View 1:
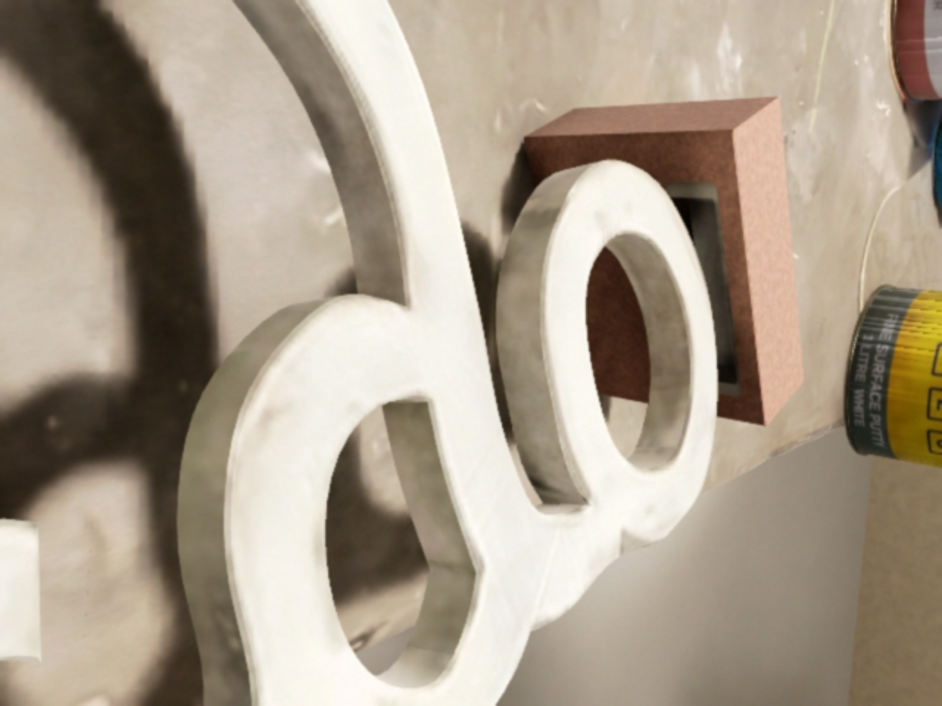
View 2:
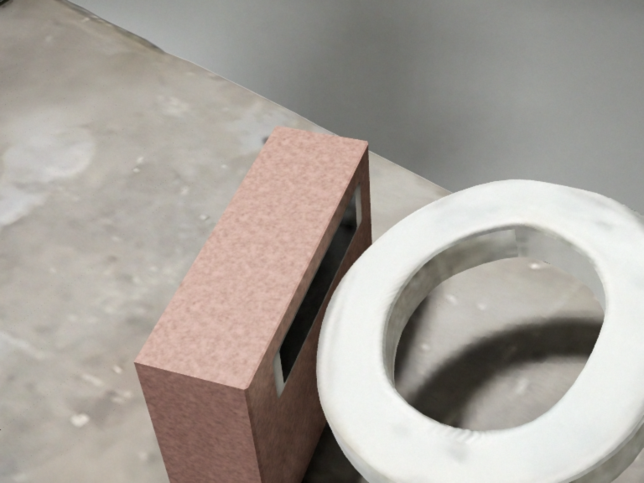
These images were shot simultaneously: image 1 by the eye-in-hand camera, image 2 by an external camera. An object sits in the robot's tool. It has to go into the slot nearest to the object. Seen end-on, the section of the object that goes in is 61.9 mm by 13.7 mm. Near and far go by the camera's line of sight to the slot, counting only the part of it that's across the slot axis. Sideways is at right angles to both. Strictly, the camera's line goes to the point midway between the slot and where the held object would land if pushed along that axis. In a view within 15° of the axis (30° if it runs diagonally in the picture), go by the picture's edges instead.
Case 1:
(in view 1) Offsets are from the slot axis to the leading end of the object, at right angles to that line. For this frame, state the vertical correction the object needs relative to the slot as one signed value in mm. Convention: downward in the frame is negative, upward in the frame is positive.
-6.1 mm
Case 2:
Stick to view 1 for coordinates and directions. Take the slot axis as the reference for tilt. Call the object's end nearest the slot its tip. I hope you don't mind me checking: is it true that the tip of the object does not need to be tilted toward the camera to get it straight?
No
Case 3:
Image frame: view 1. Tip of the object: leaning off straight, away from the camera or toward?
Away
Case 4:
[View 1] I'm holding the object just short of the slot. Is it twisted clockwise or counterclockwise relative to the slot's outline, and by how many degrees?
Counterclockwise, 10 degrees.
